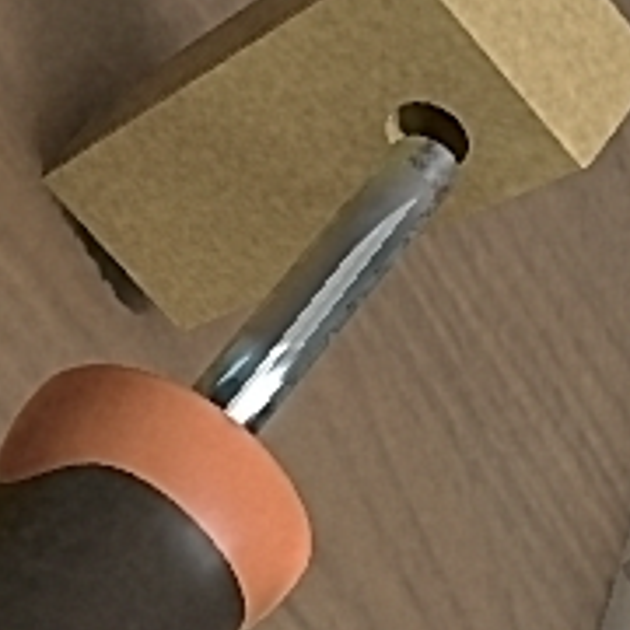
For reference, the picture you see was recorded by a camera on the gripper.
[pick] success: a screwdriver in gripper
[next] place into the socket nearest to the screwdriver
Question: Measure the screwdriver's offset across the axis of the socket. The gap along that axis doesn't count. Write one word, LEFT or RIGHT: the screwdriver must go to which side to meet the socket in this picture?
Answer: LEFT

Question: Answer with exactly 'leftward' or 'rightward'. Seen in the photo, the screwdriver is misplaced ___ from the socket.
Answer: rightward

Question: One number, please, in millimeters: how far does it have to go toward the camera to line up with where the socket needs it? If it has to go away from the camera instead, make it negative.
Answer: -3.6 mm

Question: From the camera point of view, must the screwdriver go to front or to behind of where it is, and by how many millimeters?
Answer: To behind, 3.6 mm
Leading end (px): (423, 165)
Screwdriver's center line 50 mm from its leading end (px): (169, 477)
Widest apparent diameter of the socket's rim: 87 px
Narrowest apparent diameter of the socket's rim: 64 px
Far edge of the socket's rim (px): (407, 161)
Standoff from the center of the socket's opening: 6.8 mm
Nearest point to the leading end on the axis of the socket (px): (396, 175)
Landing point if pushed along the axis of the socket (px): (454, 126)
